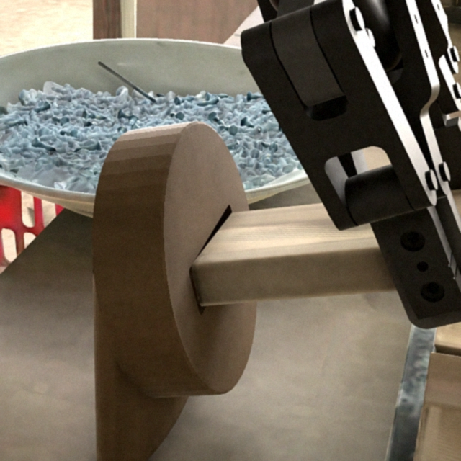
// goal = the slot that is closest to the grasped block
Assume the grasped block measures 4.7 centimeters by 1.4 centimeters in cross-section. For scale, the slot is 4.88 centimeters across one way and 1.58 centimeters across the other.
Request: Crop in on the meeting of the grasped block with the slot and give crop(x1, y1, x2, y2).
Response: crop(160, 150, 430, 420)
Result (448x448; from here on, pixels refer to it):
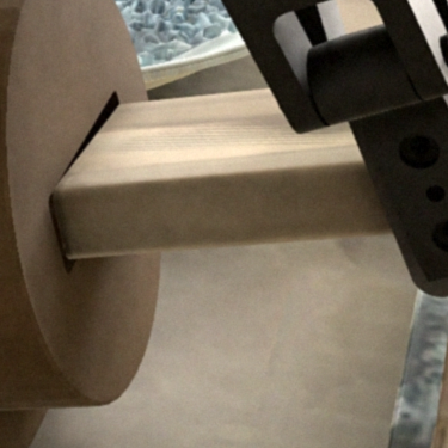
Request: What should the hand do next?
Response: Turn the grasped block 5 degrees anticlockwise, as seen from its rear end. Then slide it straight in.
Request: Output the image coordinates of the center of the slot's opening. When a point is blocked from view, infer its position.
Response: [92, 177]
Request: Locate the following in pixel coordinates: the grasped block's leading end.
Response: [94, 177]
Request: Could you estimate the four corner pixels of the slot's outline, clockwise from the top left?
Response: [115, 87], [132, 157], [67, 277], [46, 200]
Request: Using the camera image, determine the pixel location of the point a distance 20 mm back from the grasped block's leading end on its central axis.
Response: [194, 168]
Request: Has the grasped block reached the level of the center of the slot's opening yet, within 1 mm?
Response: Yes
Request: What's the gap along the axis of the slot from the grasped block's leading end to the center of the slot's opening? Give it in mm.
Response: 0.2 mm
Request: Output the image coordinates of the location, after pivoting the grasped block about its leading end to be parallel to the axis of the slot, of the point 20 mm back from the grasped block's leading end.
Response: [194, 168]
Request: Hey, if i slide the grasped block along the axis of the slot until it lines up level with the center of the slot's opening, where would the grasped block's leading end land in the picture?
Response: [93, 177]
